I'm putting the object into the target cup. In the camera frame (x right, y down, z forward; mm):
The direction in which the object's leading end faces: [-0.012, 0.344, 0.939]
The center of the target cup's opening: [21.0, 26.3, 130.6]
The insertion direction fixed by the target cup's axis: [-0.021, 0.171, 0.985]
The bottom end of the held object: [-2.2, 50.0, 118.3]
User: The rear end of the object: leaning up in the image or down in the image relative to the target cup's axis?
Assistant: up
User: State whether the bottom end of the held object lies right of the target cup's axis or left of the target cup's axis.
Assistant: left
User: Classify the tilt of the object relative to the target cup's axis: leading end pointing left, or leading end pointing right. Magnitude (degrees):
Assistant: 0 degrees
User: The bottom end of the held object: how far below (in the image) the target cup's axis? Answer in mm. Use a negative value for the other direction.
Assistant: 25.5
